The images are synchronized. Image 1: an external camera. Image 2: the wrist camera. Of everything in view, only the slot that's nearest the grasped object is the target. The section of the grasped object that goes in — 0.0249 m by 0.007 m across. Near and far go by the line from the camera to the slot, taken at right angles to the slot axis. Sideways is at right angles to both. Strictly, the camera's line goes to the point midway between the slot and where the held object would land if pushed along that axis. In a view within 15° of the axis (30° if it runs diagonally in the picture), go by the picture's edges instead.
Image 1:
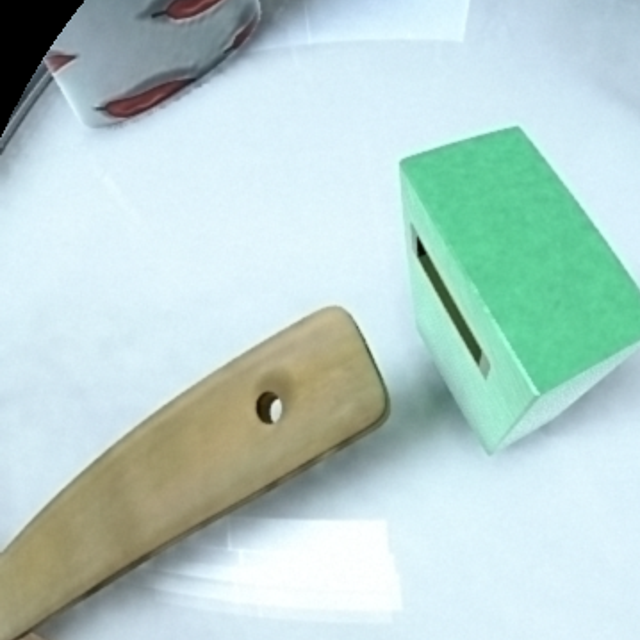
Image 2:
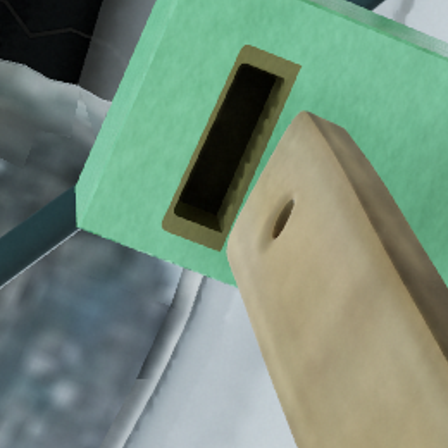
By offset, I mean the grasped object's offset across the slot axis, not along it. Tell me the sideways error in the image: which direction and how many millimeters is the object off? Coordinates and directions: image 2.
Right, 4.7 mm

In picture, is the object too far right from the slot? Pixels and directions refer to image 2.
Yes

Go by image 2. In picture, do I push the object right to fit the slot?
No

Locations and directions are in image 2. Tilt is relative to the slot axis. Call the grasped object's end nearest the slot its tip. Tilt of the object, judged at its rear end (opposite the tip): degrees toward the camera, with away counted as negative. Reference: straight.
-2°

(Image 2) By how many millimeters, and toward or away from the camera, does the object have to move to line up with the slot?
3.4 mm toward the camera.

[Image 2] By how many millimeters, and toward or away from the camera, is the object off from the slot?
3.4 mm away from the camera.

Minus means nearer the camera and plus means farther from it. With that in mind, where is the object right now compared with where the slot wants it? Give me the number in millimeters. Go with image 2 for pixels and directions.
+3.4 mm

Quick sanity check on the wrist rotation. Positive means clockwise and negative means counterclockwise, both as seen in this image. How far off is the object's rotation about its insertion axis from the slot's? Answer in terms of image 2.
4°

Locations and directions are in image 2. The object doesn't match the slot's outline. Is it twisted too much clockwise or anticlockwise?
clockwise

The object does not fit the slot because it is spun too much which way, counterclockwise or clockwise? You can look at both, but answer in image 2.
clockwise
